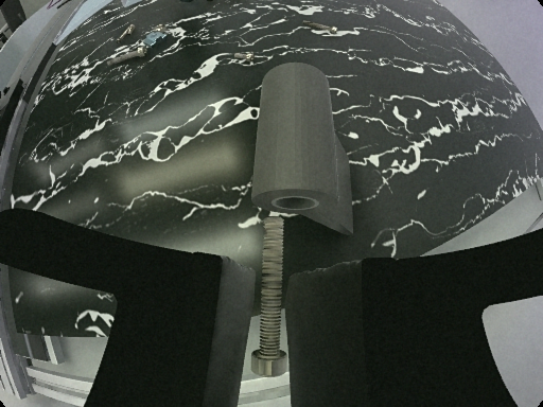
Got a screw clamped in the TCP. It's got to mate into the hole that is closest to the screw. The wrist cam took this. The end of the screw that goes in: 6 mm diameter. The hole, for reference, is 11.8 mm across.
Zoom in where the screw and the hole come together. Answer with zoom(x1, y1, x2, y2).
zoom(180, 190, 330, 340)
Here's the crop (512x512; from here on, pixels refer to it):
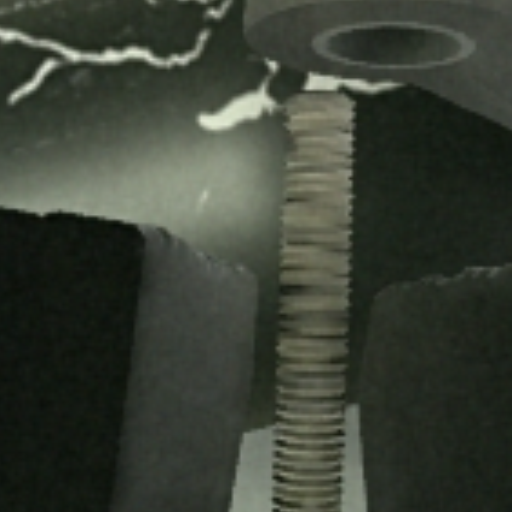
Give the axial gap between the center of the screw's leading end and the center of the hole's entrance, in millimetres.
4.1 mm
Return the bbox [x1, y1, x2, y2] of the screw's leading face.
[286, 87, 354, 104]
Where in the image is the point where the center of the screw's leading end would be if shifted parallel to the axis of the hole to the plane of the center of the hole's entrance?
[322, 51]
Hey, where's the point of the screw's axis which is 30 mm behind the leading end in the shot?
[308, 445]
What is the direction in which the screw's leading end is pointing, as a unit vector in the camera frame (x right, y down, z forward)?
[0.03, -0.95, 0.31]
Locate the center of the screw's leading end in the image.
[320, 96]
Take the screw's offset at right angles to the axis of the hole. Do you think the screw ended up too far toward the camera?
No
